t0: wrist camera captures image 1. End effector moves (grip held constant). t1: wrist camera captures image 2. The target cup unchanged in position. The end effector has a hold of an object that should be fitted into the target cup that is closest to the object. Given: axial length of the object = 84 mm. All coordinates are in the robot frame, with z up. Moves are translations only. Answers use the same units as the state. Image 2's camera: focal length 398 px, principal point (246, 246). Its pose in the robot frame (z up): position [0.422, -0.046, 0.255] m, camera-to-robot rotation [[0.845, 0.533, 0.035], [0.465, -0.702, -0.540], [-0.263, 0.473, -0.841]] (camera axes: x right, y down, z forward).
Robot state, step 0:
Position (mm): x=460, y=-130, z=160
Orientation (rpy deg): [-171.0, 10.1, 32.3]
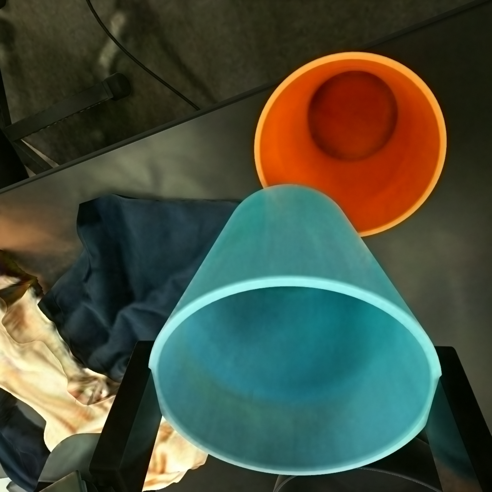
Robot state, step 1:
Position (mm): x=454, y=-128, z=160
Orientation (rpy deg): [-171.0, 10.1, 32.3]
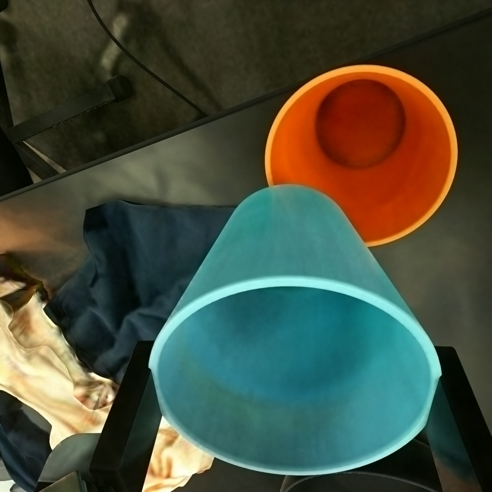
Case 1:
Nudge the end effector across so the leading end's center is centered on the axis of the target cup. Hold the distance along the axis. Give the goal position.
x=460, y=-87, z=160
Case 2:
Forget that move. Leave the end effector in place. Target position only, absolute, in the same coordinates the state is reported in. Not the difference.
x=454, y=-128, z=160
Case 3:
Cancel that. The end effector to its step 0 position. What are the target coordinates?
x=460, y=-130, z=160
